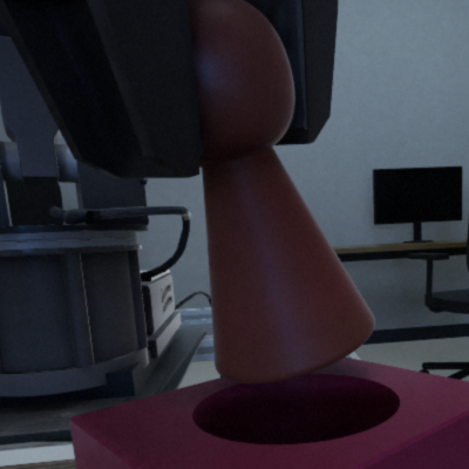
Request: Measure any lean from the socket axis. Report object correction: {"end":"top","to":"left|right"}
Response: {"end":"top","to":"right"}
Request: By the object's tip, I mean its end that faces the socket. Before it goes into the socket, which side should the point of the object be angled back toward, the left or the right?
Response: It should be angled back toward the left.
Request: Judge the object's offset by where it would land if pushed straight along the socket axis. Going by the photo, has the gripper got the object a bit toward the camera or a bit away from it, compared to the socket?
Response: A bit away from the camera, 20.2 mm.
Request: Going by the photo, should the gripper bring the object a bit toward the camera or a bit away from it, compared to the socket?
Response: A bit toward the camera, 20.2 mm.
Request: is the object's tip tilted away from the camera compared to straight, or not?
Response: yes
